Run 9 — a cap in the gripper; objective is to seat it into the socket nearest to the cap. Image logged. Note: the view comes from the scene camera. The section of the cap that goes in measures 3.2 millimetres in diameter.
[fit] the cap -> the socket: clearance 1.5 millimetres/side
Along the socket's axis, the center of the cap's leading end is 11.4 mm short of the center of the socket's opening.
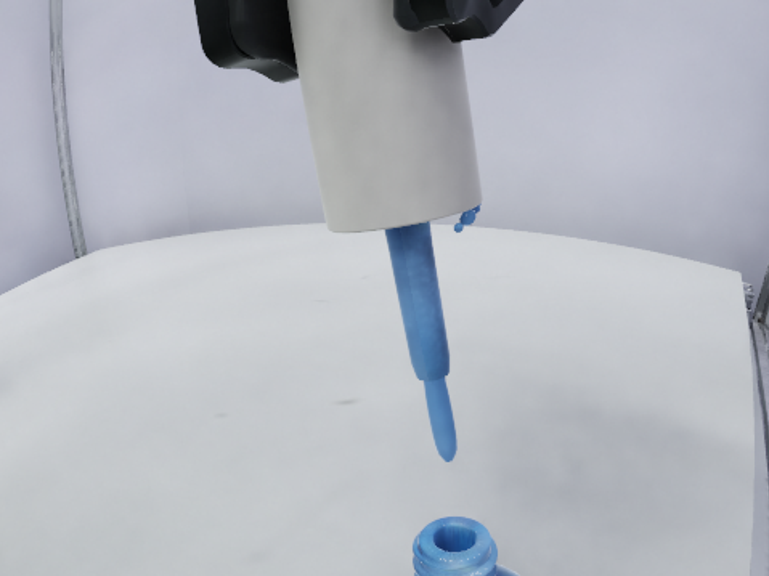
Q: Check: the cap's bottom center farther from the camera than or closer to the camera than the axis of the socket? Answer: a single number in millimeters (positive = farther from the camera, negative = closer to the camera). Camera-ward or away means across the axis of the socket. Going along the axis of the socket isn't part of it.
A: 3
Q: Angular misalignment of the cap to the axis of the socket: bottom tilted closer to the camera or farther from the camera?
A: Farther
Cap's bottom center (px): (448, 458)
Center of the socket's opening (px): (454, 537)
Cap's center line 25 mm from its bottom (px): (417, 287)
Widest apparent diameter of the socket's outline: 43 px
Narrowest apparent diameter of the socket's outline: 27 px
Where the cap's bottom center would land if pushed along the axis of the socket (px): (449, 523)
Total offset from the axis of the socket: 3 mm
